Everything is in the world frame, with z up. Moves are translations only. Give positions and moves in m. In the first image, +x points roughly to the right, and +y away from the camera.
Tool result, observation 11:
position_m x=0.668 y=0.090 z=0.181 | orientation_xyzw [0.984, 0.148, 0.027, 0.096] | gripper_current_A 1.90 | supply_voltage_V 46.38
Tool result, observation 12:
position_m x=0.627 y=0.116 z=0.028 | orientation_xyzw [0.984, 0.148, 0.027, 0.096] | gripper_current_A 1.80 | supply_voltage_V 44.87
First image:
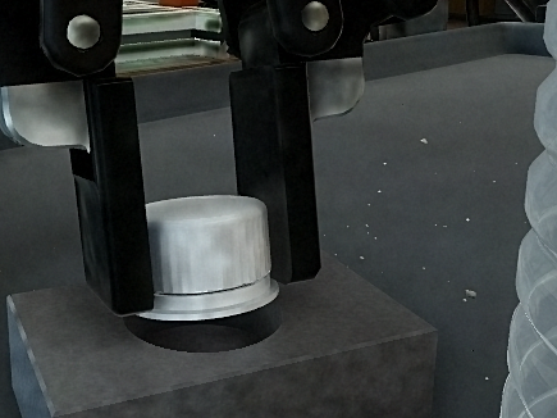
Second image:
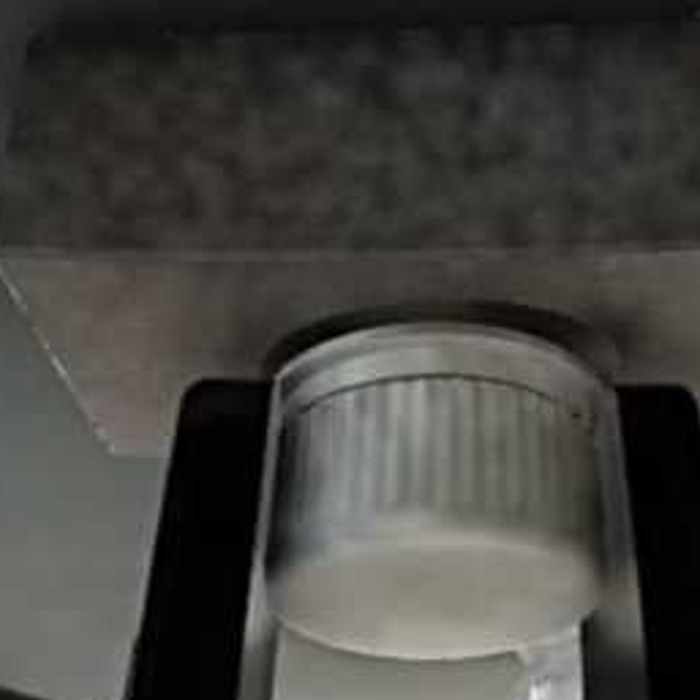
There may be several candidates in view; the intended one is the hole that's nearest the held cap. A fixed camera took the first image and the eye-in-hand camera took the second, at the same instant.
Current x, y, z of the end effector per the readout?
x=0.627 y=0.116 z=0.028
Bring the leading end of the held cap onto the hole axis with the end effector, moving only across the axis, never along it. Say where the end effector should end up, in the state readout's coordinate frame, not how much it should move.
x=0.627 y=0.117 z=0.028
